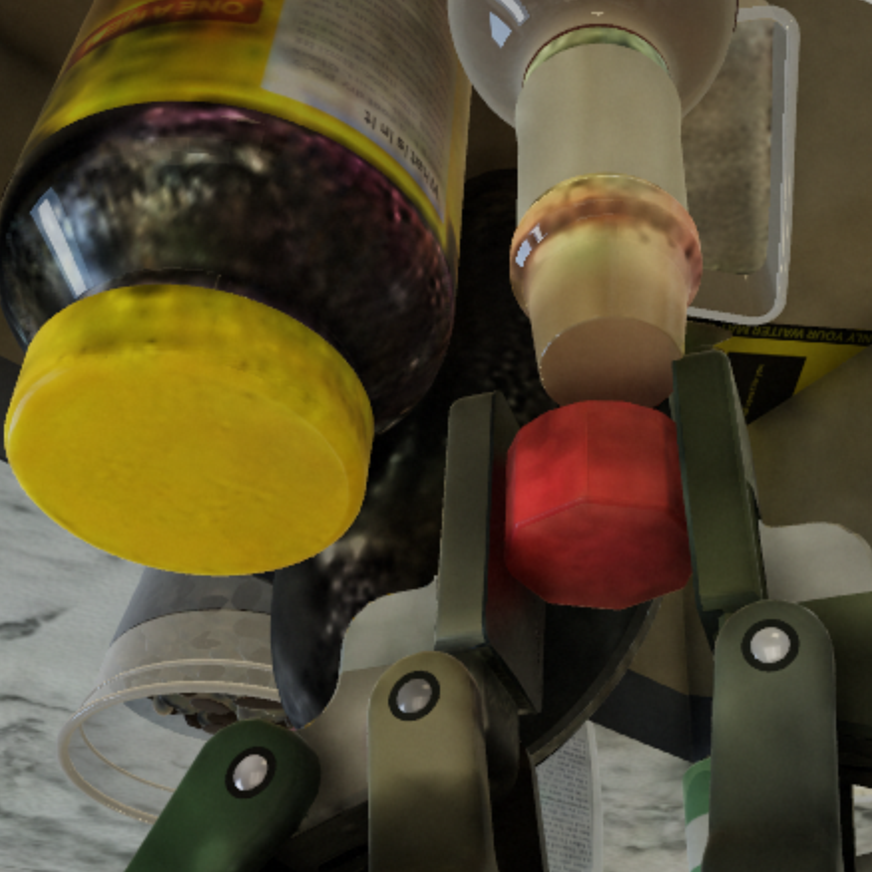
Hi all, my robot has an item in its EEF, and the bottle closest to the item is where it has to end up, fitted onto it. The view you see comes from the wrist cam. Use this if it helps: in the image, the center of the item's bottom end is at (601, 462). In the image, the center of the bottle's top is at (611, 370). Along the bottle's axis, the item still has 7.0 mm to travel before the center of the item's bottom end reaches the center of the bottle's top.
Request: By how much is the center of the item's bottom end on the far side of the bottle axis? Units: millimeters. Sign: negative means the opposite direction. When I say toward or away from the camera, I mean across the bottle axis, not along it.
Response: 9

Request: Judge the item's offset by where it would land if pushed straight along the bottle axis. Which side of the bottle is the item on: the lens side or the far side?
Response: the far side

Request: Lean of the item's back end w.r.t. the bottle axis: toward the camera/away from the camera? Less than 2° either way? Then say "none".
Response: Away

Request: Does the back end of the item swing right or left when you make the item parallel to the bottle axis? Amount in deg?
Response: Right, 1°

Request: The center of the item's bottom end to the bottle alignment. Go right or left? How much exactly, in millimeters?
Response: Right, 2 mm

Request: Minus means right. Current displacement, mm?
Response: 2 mm

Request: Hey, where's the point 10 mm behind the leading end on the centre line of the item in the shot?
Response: (603, 527)

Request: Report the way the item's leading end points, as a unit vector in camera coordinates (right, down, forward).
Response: [-0.02, -0.81, 0.59]

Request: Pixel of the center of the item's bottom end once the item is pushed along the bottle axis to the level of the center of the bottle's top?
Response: (599, 421)

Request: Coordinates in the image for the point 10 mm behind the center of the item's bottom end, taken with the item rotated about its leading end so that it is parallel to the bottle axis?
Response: (604, 525)
